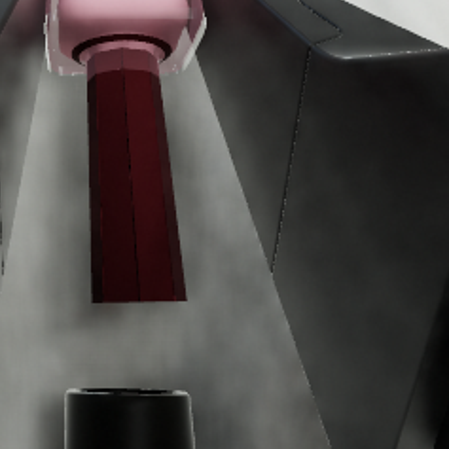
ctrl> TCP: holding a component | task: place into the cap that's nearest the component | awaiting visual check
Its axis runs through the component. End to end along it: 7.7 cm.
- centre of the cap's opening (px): (127, 391)
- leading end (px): (139, 302)
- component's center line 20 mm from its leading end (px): (126, 130)
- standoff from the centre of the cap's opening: 8.1 mm
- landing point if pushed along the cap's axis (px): (144, 395)
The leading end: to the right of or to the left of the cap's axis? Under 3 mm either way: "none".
none
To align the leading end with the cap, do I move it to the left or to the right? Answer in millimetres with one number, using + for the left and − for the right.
2.2
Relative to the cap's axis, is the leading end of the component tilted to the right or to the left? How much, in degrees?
1 deg right
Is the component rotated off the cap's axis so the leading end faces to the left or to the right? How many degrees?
1 deg right
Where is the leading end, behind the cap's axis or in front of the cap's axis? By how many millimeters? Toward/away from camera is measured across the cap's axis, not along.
Unclear from this view: probably between 21.0 mm in front and 1.0 mm behind. A closer look or another angle would help.
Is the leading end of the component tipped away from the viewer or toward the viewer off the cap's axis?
away
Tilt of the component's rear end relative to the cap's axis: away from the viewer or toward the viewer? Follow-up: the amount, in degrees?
3 deg toward
